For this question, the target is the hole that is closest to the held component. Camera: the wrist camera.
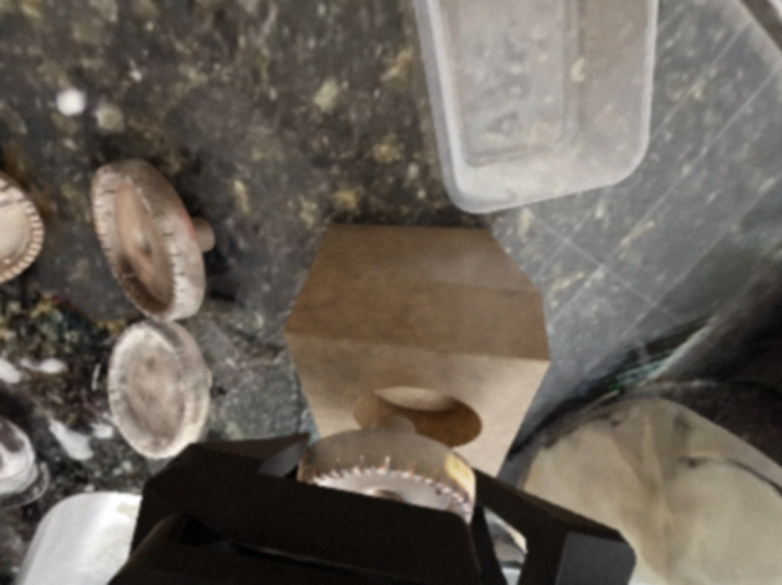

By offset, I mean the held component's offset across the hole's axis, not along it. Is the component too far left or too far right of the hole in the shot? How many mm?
Left, 10.1 mm

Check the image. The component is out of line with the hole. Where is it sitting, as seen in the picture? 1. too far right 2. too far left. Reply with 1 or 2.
2

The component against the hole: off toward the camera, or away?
toward the camera

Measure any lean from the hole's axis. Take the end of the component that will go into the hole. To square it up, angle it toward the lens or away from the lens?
Toward the lens

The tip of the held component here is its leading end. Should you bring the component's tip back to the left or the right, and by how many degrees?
The right, 3°

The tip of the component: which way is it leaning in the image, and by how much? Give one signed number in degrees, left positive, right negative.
3°

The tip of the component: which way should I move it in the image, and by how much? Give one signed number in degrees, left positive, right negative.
-3°
